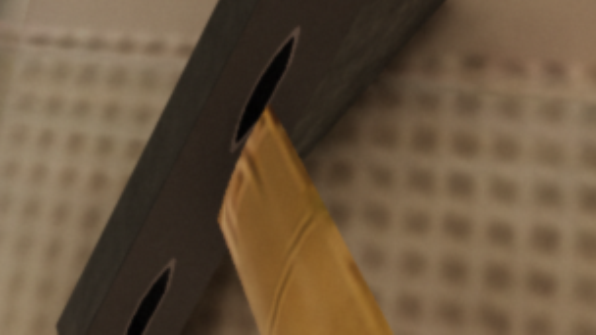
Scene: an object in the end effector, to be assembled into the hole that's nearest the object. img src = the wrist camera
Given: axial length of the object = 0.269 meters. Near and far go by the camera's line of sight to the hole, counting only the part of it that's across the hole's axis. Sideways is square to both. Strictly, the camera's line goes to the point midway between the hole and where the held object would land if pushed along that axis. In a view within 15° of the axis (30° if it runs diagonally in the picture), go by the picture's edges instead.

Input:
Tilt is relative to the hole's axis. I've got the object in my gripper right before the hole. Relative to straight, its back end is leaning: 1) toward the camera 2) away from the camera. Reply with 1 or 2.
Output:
1

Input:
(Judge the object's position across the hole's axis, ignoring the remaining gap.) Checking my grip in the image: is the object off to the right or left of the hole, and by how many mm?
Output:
Left, 12.7 mm

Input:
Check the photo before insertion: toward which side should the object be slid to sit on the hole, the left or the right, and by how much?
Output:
The right, 12.7 mm
